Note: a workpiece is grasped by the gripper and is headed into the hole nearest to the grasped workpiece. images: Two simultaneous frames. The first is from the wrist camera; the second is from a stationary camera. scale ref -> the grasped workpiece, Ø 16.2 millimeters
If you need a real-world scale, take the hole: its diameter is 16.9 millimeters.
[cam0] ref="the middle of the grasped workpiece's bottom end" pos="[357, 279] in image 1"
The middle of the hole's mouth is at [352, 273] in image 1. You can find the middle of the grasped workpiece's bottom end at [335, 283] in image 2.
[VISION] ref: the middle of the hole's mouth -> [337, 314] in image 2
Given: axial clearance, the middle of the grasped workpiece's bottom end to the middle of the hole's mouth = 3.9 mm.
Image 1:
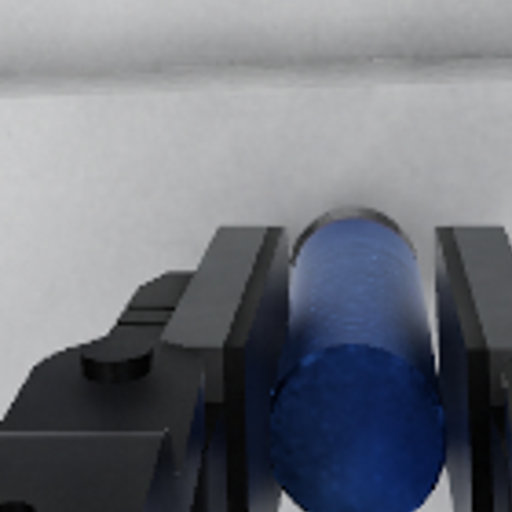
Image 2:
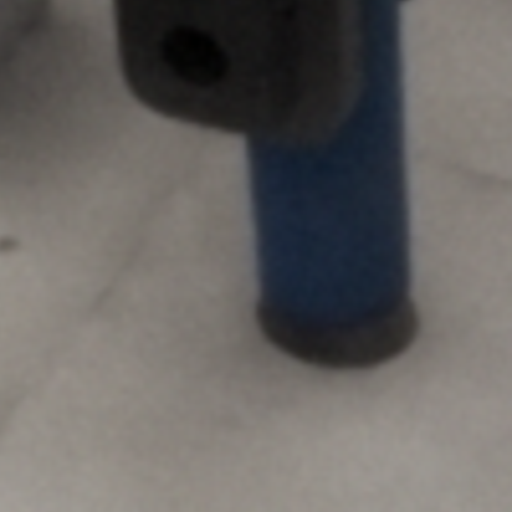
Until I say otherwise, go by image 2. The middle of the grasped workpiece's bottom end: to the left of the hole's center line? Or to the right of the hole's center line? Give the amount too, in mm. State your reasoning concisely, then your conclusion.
Leading end at [335, 283], hole at [337, 314]
Gap along the axis ≈ 3.9 mm
Pushed straight in, it lands at [332, 312]
Its miss has a component of 6.1 px to the left
Scale that way ≈ 9.45 px/mm
Offset = 6.1 / 9.45 = 0.6 mm
So: 0.6 mm left
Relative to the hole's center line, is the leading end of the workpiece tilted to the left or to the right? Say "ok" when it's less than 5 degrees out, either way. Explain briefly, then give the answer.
Leading end at [335, 283]
10 mm back along its center line: [330, 212]
If it were straight, that would be at [343, 206]
The difference has a component of 12.2 px to the left
At about 9.81 px/mm, that's 12.2 / 9.81 = 1.2 mm
Its tail end leans asin(1.2 / 10) = 7° that way, so its leading end points to the right
So: Right
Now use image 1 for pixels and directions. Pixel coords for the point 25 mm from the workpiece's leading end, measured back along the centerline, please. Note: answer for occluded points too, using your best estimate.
[355, 342]
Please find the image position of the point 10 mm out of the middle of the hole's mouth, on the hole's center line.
[362, 303]
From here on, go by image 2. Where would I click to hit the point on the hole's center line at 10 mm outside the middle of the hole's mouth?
[346, 239]
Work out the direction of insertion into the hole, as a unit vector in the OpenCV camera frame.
[-0.01, 0.70, 0.71]
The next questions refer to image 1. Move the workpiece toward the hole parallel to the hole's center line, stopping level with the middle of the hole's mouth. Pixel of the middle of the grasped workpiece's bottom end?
[353, 268]
